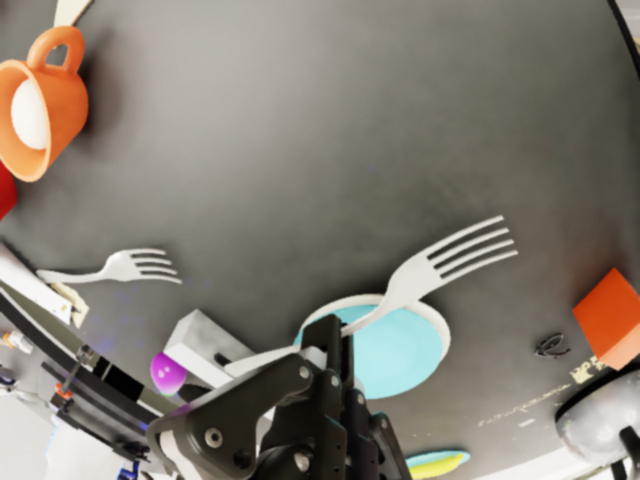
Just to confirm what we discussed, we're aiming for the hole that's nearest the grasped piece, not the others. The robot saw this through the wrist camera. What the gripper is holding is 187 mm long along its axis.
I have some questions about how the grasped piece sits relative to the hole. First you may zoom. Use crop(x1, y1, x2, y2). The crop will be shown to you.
crop(220, 320, 320, 420)
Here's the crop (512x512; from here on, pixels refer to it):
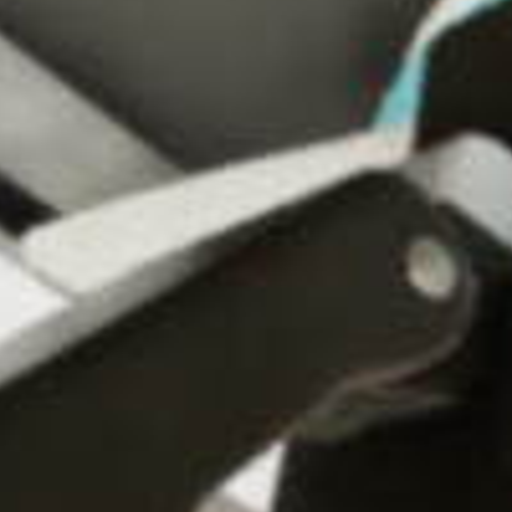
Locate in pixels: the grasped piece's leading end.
(49, 271)
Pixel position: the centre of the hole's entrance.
(40, 228)
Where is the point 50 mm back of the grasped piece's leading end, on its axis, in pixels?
(310, 170)
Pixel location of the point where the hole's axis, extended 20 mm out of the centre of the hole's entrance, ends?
(132, 192)
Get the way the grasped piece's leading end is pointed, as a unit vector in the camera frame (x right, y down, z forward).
[-0.77, 0.49, 0.42]
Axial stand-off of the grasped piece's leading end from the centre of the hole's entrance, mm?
1.5 mm
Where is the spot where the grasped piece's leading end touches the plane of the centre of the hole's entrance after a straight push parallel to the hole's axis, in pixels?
(42, 273)
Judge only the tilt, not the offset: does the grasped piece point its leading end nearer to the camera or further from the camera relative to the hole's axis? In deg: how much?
Nearer, 1 degree
